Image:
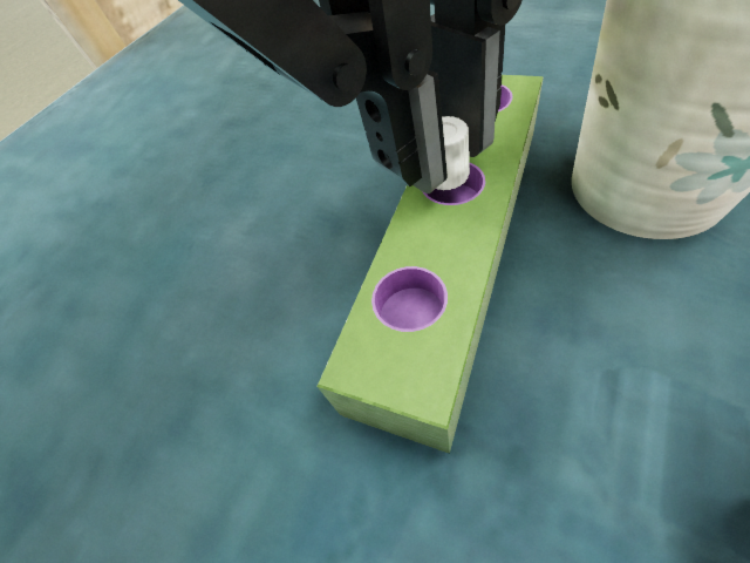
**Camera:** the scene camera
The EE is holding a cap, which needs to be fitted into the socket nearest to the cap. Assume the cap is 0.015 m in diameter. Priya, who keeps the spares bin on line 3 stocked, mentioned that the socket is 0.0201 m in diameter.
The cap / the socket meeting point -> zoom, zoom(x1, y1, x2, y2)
zoom(360, 70, 510, 220)
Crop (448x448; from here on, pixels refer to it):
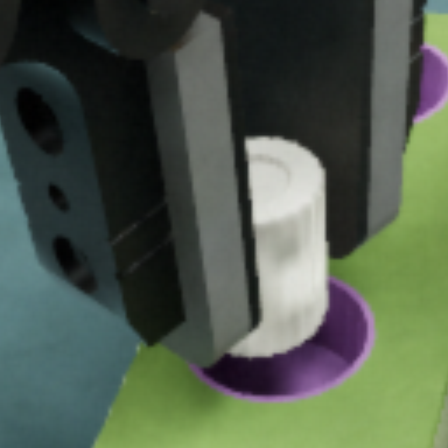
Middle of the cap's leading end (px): (258, 310)
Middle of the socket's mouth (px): (276, 332)
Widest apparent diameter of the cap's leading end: 136 px
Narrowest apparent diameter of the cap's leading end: 94 px
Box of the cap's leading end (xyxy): [192, 264, 327, 359]
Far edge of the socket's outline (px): (275, 272)
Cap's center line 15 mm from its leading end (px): (254, 202)
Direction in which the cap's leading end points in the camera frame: [0.17, 0.53, 0.83]
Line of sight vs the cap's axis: 47 deg
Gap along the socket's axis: 3 mm
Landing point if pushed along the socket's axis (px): (259, 328)
